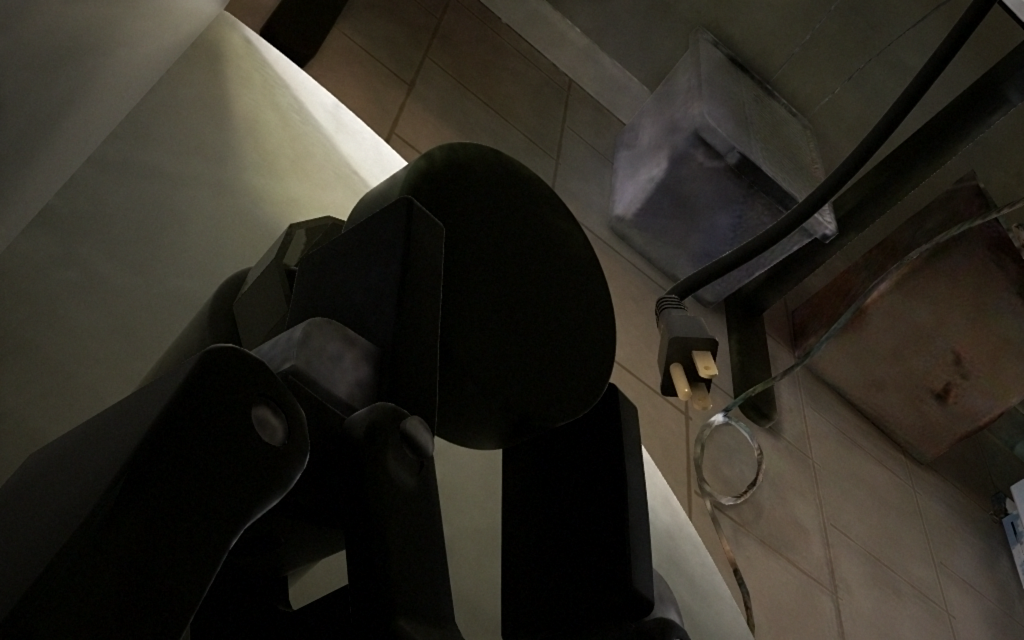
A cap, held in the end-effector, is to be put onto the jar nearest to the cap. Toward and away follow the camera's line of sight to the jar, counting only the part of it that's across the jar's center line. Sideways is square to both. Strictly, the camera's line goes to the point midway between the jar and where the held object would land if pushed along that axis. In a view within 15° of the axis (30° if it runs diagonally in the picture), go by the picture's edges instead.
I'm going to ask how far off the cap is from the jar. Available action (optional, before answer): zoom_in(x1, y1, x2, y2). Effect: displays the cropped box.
zoom_in(230, 110, 740, 620)
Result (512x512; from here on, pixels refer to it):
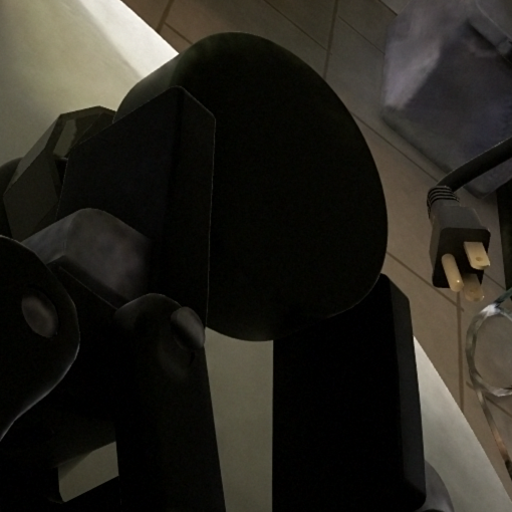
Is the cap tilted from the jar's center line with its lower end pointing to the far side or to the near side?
far side
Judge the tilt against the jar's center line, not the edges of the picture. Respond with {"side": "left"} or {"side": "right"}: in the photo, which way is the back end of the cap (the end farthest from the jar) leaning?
{"side": "right"}
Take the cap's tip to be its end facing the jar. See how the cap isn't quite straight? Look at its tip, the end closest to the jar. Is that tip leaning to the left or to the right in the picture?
Left
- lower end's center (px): (222, 203)
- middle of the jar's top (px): (152, 202)
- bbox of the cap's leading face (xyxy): [104, 71, 324, 343]
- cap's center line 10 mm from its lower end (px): (267, 178)
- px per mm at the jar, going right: 6.5
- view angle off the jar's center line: 57.3°
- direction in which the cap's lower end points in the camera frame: [-0.69, 0.36, 0.63]
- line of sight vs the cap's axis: 48.8°
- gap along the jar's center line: 7.7 mm
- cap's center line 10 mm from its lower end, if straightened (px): (264, 162)
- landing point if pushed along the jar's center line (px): (192, 234)
